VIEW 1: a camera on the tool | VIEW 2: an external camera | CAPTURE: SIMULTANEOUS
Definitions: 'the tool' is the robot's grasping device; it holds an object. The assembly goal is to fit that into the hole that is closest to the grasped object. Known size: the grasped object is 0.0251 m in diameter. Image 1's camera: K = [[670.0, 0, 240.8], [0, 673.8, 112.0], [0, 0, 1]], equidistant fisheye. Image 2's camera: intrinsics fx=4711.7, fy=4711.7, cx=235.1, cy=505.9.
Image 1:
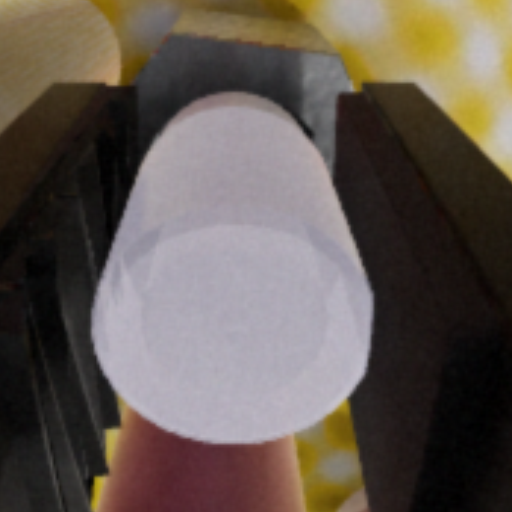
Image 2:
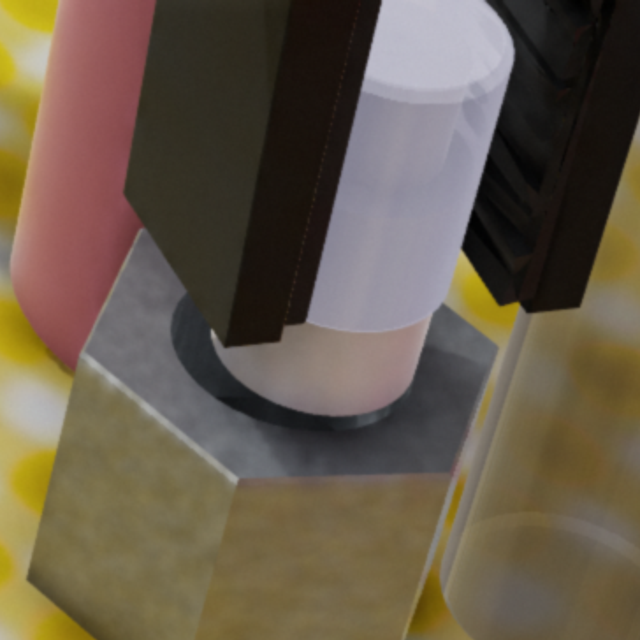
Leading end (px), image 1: [233, 170]
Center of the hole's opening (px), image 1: [235, 184]
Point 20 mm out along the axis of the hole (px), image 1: [236, 241]
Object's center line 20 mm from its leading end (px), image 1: [233, 226]
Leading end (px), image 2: [313, 345]
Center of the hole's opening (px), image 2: [293, 347]
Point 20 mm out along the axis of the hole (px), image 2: [331, 208]
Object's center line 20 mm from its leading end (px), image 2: [352, 206]
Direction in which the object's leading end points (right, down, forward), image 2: [-0.20, 0.73, 0.66]
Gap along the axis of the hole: 3.0 mm
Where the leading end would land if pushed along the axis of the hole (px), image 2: [307, 366]
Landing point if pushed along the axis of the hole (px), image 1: [233, 163]

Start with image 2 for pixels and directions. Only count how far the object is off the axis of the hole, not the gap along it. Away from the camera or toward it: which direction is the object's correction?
Away from the camera.

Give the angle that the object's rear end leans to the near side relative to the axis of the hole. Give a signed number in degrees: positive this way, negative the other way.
1

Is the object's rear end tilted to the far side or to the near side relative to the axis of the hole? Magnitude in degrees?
1 deg to the near side
